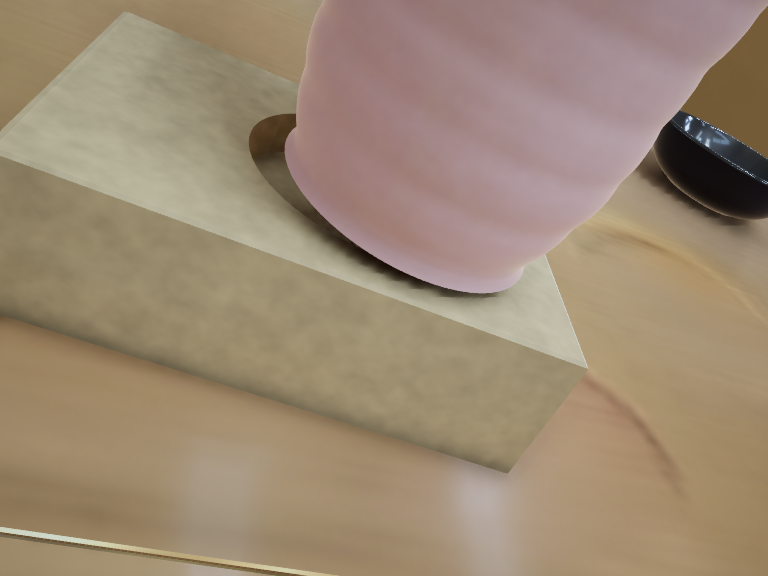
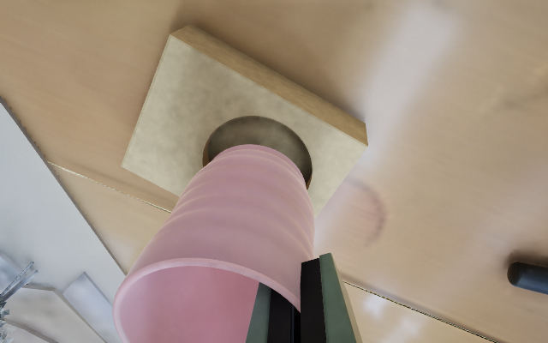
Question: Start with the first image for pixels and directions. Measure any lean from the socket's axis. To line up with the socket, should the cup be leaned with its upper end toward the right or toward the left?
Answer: Its upper end should be leaned toward the left.
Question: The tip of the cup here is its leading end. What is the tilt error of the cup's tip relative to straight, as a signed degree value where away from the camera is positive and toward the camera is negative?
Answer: +2°
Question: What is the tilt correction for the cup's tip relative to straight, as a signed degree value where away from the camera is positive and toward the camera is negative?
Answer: -2°
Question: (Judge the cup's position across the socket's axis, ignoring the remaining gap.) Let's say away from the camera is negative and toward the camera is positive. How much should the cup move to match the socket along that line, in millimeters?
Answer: -9.1 mm
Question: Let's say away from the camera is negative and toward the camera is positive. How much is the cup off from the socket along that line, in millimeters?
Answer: +9.1 mm
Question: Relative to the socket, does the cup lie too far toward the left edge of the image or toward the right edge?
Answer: It lies too far toward the right edge.
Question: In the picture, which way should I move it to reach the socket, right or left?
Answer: left
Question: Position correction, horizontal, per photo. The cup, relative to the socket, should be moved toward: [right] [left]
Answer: Left
